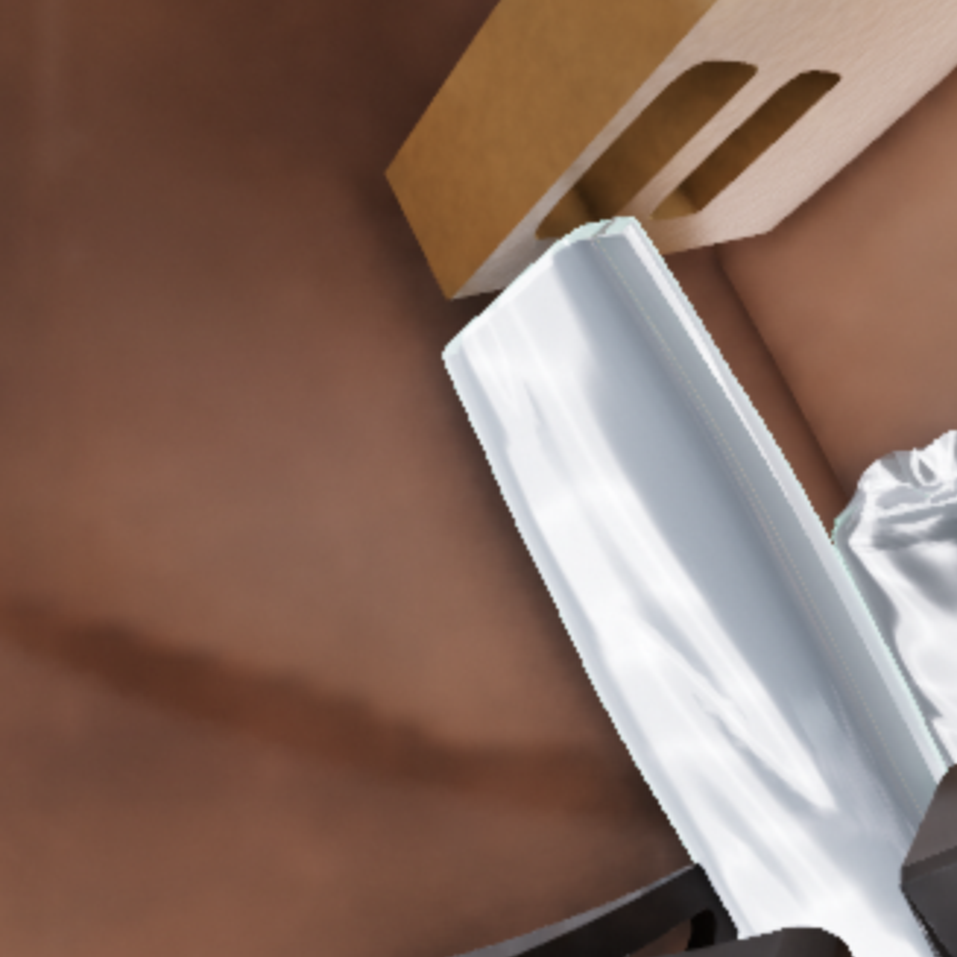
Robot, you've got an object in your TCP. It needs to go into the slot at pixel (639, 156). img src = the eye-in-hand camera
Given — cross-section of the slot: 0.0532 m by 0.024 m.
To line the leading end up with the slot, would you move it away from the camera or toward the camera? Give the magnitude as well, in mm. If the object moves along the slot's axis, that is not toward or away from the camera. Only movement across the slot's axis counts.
20 mm toward
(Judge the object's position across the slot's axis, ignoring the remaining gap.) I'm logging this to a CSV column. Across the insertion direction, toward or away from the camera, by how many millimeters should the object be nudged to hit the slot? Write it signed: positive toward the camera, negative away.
20
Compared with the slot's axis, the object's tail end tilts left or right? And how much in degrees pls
1.3° right
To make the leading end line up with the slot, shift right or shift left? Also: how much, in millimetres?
32 mm right
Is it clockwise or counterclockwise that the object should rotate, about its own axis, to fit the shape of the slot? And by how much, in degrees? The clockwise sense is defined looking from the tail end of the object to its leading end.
5.3° counterclockwise
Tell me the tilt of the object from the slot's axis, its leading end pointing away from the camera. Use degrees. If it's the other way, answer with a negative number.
-1.5
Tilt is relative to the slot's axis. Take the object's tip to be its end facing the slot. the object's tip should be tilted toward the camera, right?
no
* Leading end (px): (530,290)
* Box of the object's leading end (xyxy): [442, 216, 634, 354]
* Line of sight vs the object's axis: 74.5°
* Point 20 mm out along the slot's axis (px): (694,245)
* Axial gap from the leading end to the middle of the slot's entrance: 6 mm
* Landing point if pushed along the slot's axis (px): (518,268)
